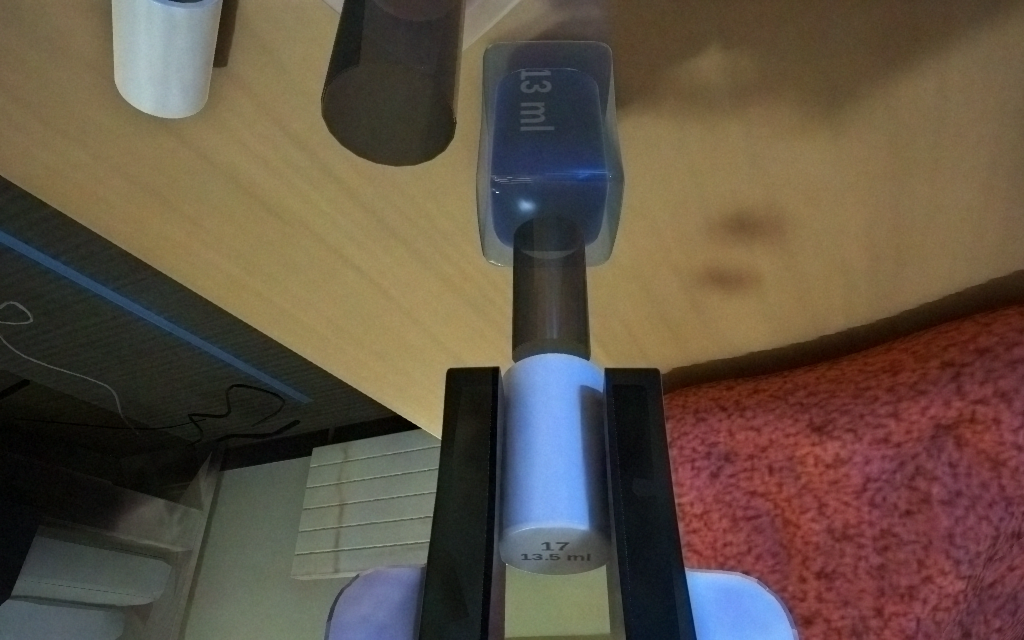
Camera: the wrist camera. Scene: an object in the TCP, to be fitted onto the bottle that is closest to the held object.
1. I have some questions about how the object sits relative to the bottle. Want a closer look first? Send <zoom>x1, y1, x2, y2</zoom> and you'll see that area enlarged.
<zoom>350, 250, 740, 640</zoom>
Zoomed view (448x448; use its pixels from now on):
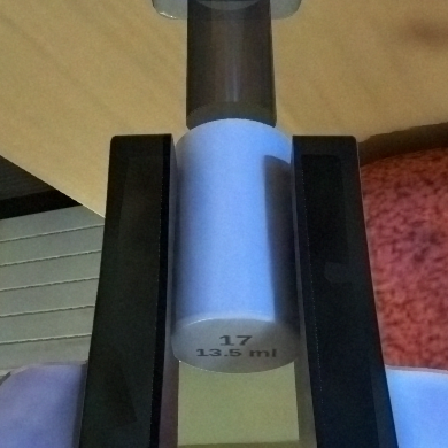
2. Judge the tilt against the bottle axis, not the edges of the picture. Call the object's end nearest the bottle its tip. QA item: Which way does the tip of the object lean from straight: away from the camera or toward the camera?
The tip leans 13° away from the camera.
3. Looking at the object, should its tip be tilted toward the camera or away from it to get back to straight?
toward
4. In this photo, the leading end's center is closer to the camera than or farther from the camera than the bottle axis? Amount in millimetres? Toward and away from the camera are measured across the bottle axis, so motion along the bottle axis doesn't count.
closer, 0.3 mm
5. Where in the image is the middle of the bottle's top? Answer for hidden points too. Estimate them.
(231, 123)
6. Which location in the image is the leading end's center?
(233, 157)
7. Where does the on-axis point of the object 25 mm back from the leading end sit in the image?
(235, 327)
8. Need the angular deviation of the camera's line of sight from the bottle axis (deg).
63°
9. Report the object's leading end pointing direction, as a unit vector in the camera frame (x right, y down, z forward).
[0.03, -0.73, 0.69]
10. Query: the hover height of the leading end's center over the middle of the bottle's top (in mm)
5.6 mm
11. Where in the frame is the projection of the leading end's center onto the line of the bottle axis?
(232, 158)
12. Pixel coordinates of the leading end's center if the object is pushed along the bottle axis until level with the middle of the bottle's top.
(232, 122)
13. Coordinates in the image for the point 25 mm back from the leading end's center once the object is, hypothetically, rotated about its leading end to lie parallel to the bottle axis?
(238, 342)
